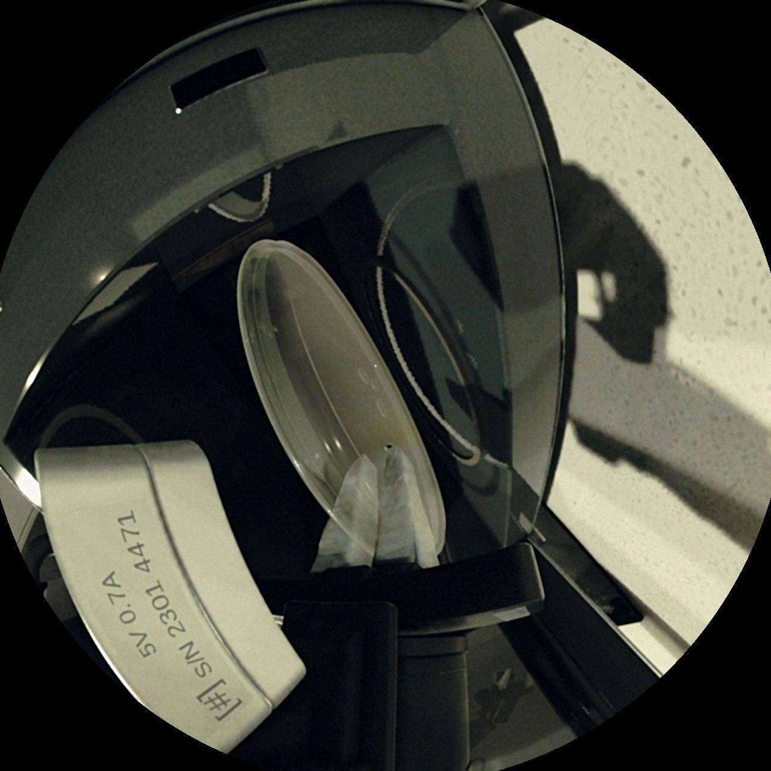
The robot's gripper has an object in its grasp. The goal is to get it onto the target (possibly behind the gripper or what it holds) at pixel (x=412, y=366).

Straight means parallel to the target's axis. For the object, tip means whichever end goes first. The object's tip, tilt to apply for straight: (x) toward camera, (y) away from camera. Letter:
y

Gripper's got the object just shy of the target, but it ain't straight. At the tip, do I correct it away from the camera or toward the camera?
Away

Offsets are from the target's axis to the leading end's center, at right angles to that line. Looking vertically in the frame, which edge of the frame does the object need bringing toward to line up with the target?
The top edge

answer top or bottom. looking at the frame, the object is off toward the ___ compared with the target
bottom
